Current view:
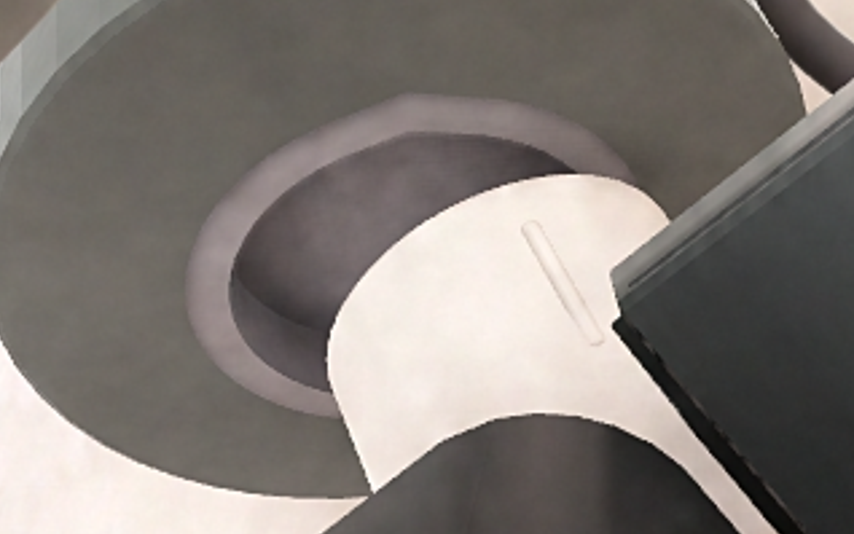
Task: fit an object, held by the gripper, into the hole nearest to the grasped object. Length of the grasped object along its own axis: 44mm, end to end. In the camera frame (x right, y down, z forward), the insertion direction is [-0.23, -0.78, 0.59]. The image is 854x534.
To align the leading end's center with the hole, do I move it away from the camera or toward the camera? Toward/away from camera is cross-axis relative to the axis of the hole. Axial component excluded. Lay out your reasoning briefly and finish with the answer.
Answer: Leading end at (502, 310), hole at (424, 282)
Gap along the axis ≈ 5.6 mm
Pushed straight in, it lands at (491, 273)
Its miss has a component of 9.3 px away from the camera
Scale that way ≈ 5.73 px/mm
Offset = 9.3 / 5.73 = 1.6 mm
=> Toward

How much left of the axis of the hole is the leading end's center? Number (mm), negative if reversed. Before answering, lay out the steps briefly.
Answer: Leading end at (502, 310), hole at (424, 282)
Gap along the axis ≈ 5.6 mm
Pushed straight in, it lands at (491, 273)
Its miss has a component of 66.5 px right
Scale that way ≈ 8.75 px/mm
Offset = 66.5 / 8.75 = 7.6 mm
=> -7.6

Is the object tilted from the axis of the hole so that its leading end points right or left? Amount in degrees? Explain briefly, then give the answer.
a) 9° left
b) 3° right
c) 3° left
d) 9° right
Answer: Leading end at (502, 310)
10 mm back along its center line: (538, 378)
If it were straight, that would be at (524, 380)
The difference has a component of 14.6 px right
At about 9.33 px/mm, that's 14.6 / 9.33 = 1.6 mm
Its tail end leans asin(1.6 / 10) = 9° that way, so its leading end points left
=> a

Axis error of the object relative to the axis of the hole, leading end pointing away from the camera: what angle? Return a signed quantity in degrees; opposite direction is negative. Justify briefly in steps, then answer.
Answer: Leading end at (502, 310)
10 mm back along its center line: (538, 378)
If it were straight, that would be at (524, 380)
The difference has a component of 3.1 px away from the camera
At about 5.34 px/mm, that's 3.1 / 5.34 = 0.6 mm
Its tail end leans asin(0.6 / 10) = 3° that way, so its leading end points toward the camera
=> -3
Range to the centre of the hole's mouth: 13.0 cm
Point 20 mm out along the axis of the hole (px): (461, 424)
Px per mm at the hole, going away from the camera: 5.8
